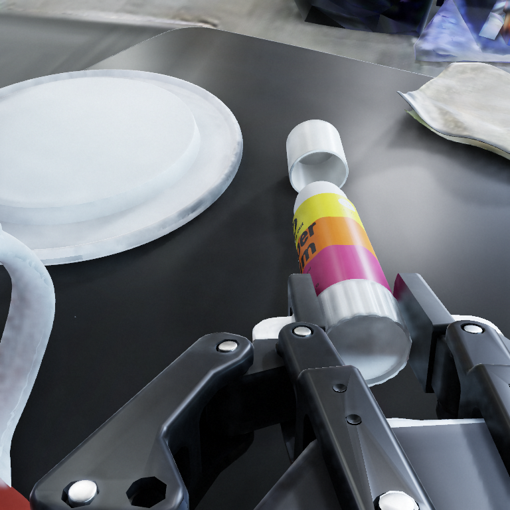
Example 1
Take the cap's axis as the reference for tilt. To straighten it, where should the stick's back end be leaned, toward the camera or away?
It should be leaned away from the camera.
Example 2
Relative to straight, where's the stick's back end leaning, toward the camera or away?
It's leaning toward the camera.
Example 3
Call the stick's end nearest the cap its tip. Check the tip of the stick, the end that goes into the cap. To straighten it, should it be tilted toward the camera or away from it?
Toward the camera
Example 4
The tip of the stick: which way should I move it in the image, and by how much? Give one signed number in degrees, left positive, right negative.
-3°
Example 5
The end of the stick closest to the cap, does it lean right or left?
It leans left.
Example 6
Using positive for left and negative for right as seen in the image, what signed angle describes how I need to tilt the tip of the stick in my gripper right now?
-3°
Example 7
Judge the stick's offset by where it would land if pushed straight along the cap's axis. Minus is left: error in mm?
-2.0 mm
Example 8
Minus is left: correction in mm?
2.0 mm
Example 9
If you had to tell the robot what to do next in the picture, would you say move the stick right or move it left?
I'd say move it right.
